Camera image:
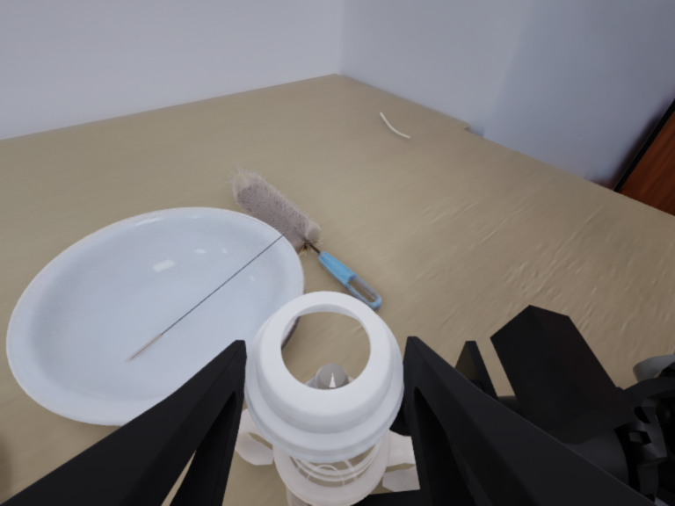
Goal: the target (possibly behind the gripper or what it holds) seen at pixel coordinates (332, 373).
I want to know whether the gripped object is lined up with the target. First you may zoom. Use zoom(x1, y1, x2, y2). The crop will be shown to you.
zoom(220, 236, 490, 506)
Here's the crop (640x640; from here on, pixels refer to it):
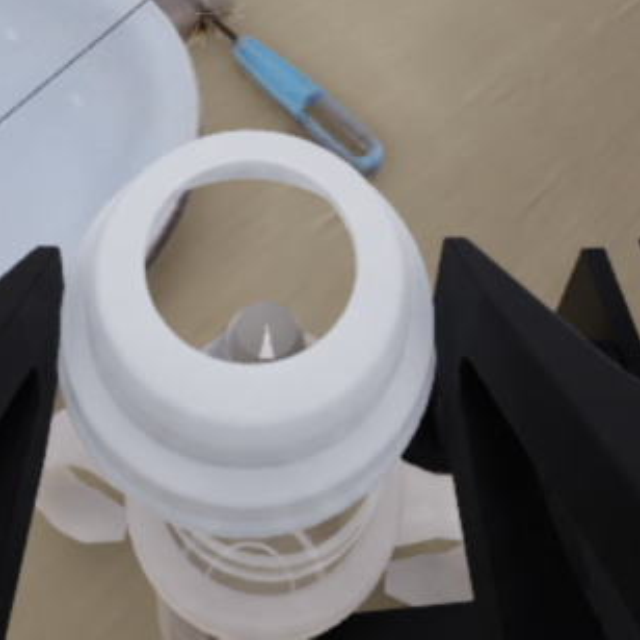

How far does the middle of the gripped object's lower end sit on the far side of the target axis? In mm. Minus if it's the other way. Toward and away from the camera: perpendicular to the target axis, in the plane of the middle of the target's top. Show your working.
Leading end at x=248, y=325, target at x=267, y=326
Gap along the axis ≈ 10.4 mm
Pushed straight on, it lands at x=245, y=361
Its miss has a component of 37.3 px to the near side
Scale that way ≈ 6.28 px/mm
Offset = 37.3 / 6.28 = 5.9 mm
Answer: -5.9

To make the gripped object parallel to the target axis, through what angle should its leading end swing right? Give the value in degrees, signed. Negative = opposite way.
0

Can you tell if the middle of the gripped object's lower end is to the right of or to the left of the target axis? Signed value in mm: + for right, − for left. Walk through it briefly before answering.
Leading end at x=248, y=325, target at x=267, y=326
Gap along the axis ≈ 10.4 mm
Pushed straight on, it lands at x=245, y=361
Its miss has a component of 18.7 px left
Scale that way ≈ 6.64 px/mm
Offset = 18.7 / 6.64 = 2.8 mm
Answer: -2.8

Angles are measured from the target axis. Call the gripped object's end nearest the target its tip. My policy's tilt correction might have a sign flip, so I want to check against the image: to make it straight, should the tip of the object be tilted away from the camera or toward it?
The tip should be tilted toward the camera.

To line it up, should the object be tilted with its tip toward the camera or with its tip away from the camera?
Tilt it 9° with its tip toward the camera.

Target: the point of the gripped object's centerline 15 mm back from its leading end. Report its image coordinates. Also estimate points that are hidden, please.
x=250, y=283

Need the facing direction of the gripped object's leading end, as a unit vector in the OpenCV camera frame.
[-0.05, 0.62, 0.78]

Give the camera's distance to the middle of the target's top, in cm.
13.5 cm

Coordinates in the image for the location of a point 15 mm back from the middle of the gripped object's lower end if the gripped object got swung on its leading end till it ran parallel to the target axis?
x=252, y=265

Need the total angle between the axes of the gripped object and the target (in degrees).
9 degrees
